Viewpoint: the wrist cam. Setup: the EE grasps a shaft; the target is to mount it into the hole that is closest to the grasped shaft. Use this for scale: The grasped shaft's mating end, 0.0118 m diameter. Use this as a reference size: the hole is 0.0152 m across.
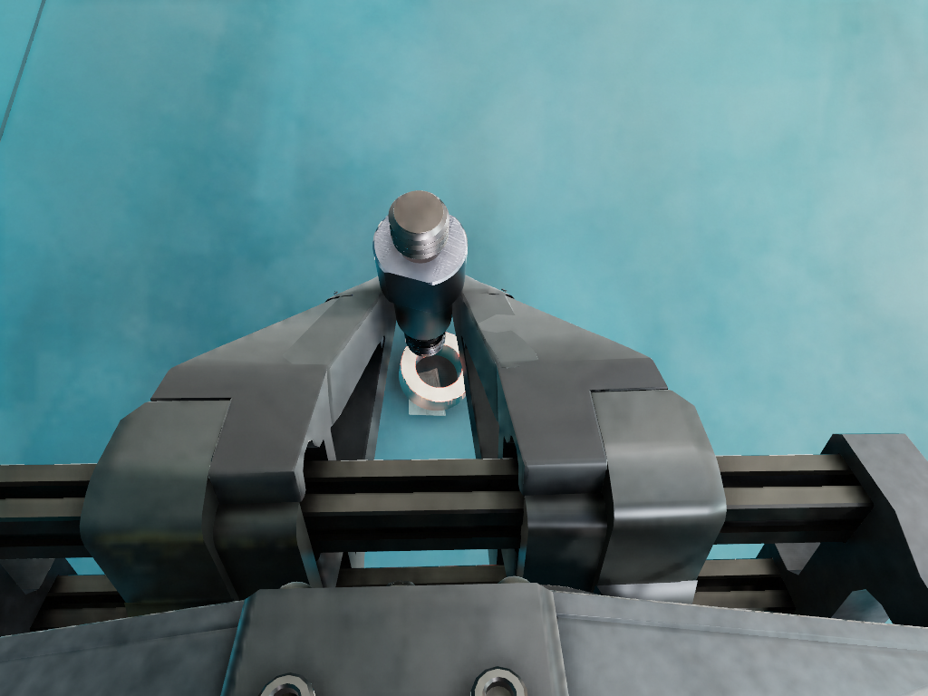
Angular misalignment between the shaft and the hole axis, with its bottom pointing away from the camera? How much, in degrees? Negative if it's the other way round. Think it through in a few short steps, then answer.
Bottom at [425, 340]
50 mm back along its center line: [421, 256]
If it were straight, that would be at [449, 249]
The difference has a component of 13.9 px towards the camera
At about 3.89 px/mm, that's 13.9 / 3.89 = 3.6 mm
Its tail end leans asin(3.6 / 50) = 4° that way, so its bottom points away from the camera
So: 4
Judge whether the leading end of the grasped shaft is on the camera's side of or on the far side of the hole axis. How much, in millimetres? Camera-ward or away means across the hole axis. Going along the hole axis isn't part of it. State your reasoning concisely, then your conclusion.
Bottom at [425, 340], hole at [438, 365]
Gap along the axis ≈ 20.6 mm
Pushed straight in, it lands at [419, 365]
Its miss has a component of 5.9 px towards the camera
Scale that way ≈ 2.83 px/mm
Offset = 5.9 / 2.83 = 2.1 mm
So: Camera's side, 2.1 mm
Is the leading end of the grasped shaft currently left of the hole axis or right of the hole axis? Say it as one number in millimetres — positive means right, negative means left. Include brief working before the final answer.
Bottom at [425, 340], hole at [438, 365]
Gap along the axis ≈ 20.6 mm
Pushed straight in, it lands at [419, 365]
Its miss has a component of 18.6 px left
Scale that way ≈ 3.05 px/mm
Offset = 18.6 / 3.05 = 6.1 mm
So: -6.1
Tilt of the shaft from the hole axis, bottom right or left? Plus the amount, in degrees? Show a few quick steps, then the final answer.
Bottom at [425, 340]
50 mm back along its center line: [421, 256]
If it were straight, that would be at [449, 249]
The difference has a component of 24.6 px left
At about 4.59 px/mm, that's 24.6 / 4.59 = 5.4 mm
Its tail end leans asin(5.4 / 50) = 6° that way, so its bottom points right
So: Right, 6°
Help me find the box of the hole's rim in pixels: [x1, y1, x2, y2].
[415, 343, 461, 387]
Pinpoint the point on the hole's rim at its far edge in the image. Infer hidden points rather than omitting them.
[444, 344]
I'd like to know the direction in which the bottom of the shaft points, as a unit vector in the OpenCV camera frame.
[-0.04, 0.35, 0.93]
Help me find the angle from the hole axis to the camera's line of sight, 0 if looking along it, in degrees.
23°
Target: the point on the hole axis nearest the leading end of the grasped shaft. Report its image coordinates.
[447, 340]
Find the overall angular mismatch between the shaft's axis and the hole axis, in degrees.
7°
